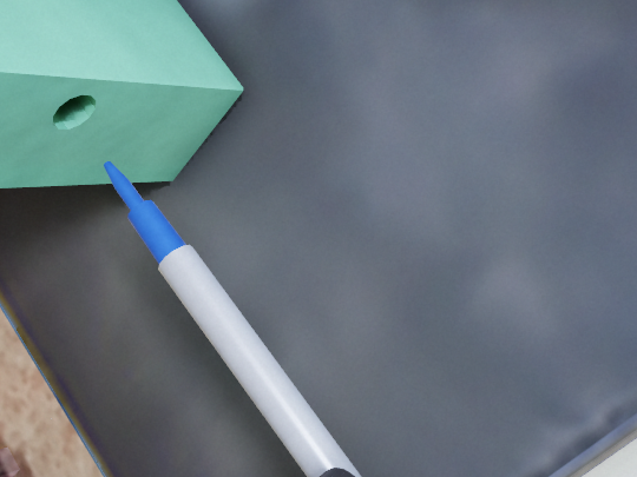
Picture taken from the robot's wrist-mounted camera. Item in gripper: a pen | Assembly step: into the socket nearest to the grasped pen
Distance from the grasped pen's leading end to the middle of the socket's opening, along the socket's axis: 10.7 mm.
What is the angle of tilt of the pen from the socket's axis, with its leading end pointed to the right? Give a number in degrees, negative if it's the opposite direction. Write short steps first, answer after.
Leading end at (106, 163)
50 mm back along its center line: (309, 442)
If it were straight, that would be at (301, 447)
The difference has a component of 9.3 px to the right
At about 7.64 px/mm, that's 9.3 / 7.64 = 1.2 mm
Its tail end leans asin(1.2 / 50) = 1° that way, so its leading end points to the left
Answer: -1
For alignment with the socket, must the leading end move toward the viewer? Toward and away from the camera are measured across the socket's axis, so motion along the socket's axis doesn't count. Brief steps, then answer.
Leading end at (106, 163), socket at (74, 112)
Gap along the axis ≈ 10.7 mm
Pushed straight in, it lands at (70, 110)
Its miss has a component of 4.6 px toward the viewer
Scale that way ≈ 3.75 px/mm
Offset = 4.6 / 3.75 = 1.2 mm
Answer: no
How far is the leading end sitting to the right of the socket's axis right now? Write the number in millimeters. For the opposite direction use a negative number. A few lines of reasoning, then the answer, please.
Leading end at (106, 163), socket at (74, 112)
Gap along the axis ≈ 10.7 mm
Pushed straight in, it lands at (70, 110)
Its miss has a component of 2.2 px to the left
Scale that way ≈ 6.75 px/mm
Offset = 2.2 / 6.75 = 0.3 mm
Answer: -0.3
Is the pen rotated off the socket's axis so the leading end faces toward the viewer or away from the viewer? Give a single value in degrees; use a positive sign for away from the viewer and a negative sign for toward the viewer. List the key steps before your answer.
Leading end at (106, 163)
50 mm back along its center line: (309, 442)
If it were straight, that would be at (301, 447)
The difference has a component of 1.1 px away from the viewer
At about 1.14 px/mm, that's 1.1 / 1.14 = 1.0 mm
Its tail end leans asin(1.0 / 50) = 1° that way, so its leading end points toward the viewer
Answer: -1
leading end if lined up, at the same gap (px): (111, 165)
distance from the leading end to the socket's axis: 1.3 mm
